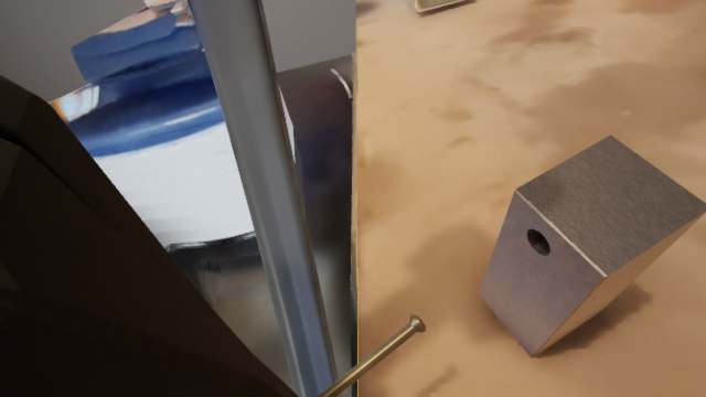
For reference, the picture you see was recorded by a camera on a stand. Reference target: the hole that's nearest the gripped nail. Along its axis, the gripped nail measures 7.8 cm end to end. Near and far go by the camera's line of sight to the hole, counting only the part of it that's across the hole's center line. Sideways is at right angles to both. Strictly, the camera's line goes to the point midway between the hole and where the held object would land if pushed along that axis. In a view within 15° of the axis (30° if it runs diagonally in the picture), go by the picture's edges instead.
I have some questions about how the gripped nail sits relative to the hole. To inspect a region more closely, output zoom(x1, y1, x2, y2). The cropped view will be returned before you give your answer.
zoom(250, 57, 590, 397)
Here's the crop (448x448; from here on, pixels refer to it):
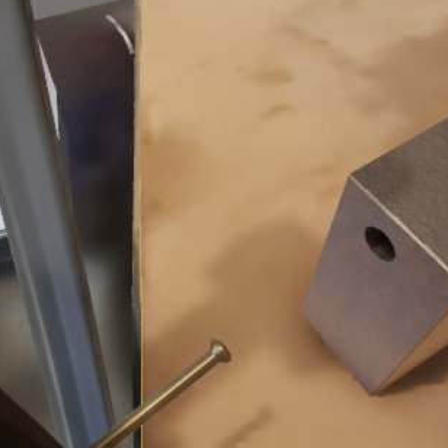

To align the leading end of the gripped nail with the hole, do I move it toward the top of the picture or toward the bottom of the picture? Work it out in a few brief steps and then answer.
Leading end at (225, 347), hole at (379, 244)
Gap along the axis ≈ 33.6 mm
Pushed straight in, it lands at (379, 252)
Its miss has a component of 7.0 px toward the bottom of the picture
Scale that way ≈ 5.85 px/mm
Offset = 7.0 / 5.85 = 1.2 mm
Answer: Up

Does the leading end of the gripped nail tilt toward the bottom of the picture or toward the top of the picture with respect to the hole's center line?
Up

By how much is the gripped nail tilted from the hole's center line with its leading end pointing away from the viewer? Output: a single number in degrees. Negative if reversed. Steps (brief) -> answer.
If it were straight, the gripped nail would be seen about 78° from end-on
It's seen about 86° from end-on
Its rear end leans 86 - 78 = 8° away from the viewer, so its leading end points toward the viewer
Answer: -8

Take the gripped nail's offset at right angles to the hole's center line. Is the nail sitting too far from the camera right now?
Yes

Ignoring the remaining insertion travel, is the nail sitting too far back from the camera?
Yes.

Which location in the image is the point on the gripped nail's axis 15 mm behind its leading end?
(155, 403)
